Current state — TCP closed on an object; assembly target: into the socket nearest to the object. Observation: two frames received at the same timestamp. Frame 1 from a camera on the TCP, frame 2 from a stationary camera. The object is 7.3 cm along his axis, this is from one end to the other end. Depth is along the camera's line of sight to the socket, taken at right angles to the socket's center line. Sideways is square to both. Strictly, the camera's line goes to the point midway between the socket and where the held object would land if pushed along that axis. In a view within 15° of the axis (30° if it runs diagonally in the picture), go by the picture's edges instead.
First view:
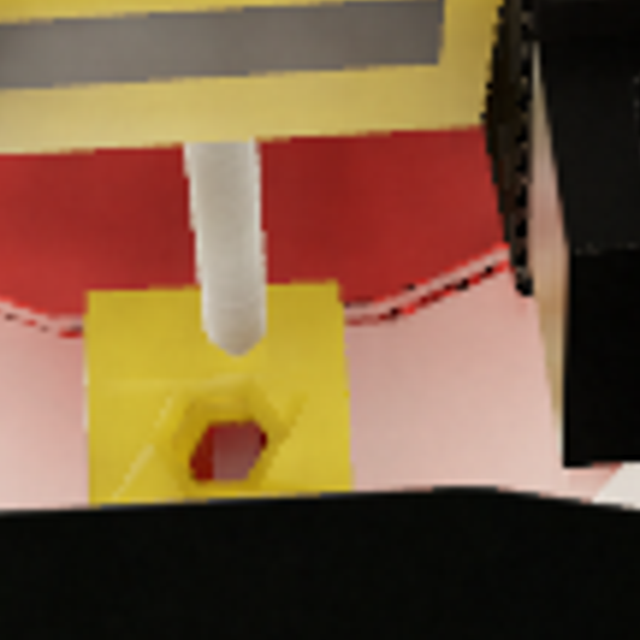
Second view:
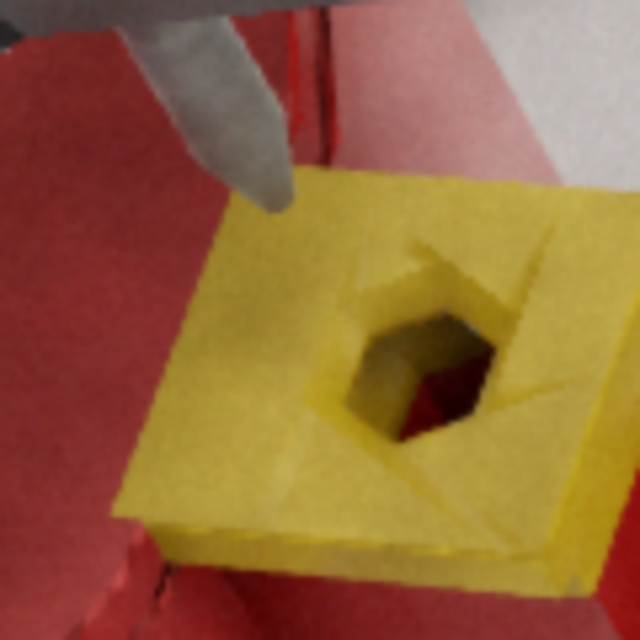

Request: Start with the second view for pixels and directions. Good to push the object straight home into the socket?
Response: No. Shift the object 1.3 mm right and 3.5 mm closer to the camera. Then slide it straight in.
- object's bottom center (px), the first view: (237, 347)
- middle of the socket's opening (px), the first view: (217, 435)
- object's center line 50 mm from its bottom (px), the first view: (211, 38)
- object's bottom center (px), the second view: (280, 202)
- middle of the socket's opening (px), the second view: (409, 359)
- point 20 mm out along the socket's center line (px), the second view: (243, 77)
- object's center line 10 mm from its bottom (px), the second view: (195, 61)
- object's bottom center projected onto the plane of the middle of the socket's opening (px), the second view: (349, 319)
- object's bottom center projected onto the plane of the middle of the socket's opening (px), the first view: (240, 387)
